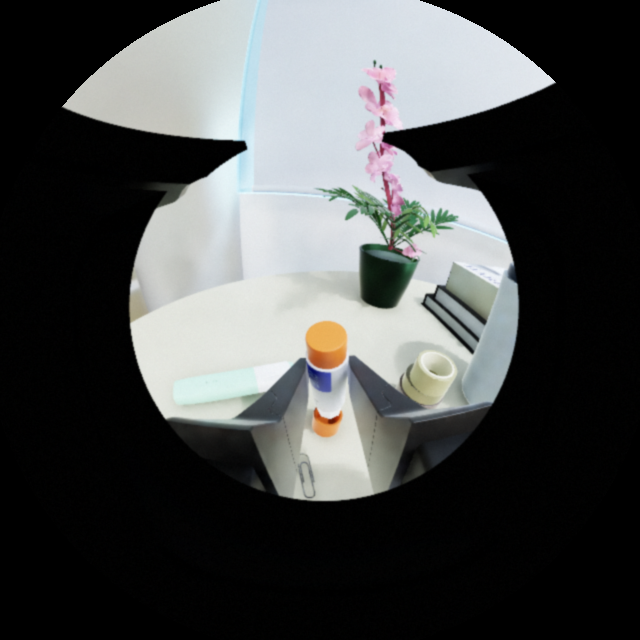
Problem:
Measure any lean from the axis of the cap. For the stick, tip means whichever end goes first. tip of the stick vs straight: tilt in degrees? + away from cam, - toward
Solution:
+12.7°
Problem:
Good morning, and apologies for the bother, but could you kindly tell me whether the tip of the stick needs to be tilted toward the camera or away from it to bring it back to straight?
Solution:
Toward
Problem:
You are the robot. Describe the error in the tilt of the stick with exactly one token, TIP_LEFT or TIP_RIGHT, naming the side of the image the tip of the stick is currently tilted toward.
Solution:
TIP_RIGHT
